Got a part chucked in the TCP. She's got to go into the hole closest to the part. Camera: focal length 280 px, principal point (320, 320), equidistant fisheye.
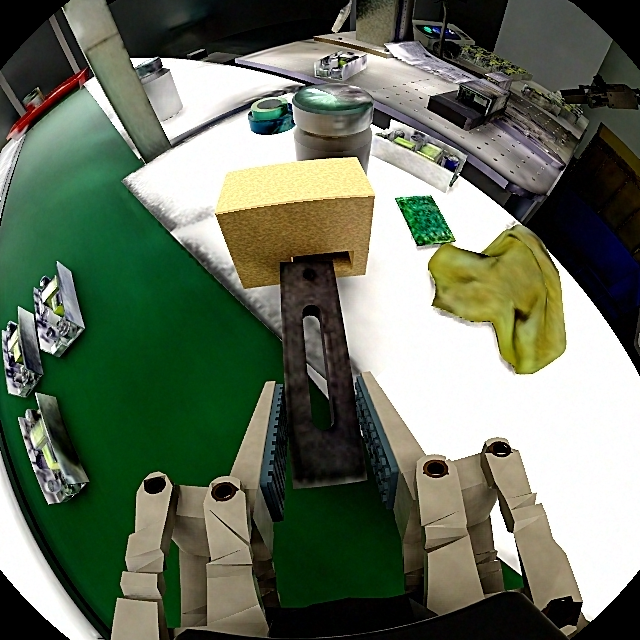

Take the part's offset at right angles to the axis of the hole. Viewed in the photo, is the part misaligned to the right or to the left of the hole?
Left
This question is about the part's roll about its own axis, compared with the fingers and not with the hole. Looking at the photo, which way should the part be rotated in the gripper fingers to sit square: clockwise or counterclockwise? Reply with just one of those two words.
counterclockwise
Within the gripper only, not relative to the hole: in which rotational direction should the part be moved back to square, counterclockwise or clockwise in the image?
Counterclockwise
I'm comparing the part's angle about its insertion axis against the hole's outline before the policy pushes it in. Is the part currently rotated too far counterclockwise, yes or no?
No.
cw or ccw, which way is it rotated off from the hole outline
cw
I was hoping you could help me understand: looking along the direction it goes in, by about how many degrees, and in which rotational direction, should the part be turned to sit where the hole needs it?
7° counterclockwise
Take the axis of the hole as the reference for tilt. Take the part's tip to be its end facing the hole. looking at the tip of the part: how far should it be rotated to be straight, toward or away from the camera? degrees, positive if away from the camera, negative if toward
+2°
